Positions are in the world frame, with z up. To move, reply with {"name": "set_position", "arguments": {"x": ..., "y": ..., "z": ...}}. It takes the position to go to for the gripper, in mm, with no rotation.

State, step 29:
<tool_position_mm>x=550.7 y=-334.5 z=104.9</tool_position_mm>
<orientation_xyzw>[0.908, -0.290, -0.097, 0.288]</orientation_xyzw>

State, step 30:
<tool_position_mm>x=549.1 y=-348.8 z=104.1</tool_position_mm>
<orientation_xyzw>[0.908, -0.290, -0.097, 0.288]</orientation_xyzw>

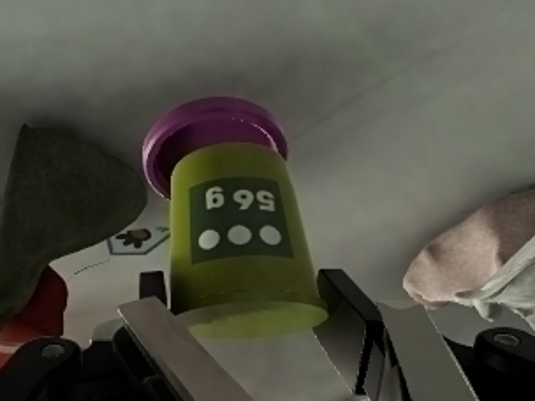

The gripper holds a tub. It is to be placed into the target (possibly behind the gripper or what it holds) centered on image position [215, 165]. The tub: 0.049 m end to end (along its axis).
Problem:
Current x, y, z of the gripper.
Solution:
x=549.1 y=-348.8 z=104.1
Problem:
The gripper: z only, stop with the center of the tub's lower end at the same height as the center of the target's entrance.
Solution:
{"name": "set_position", "arguments": {"x": 549.1, "y": -348.8, "z": 91.7}}
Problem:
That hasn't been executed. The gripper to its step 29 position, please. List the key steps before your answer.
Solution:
Now at x=549.1 y=-348.8 z=104.1
Move by x=1.6 y=14.3 z=0.8
x: 549.1 + 1.6 = 550.7
y: -348.8 + 14.3 = -334.5
z: 104.1 + 0.8 = 104.9
Answer: {"name": "set_position", "arguments": {"x": 550.7, "y": -334.5, "z": 104.9}}
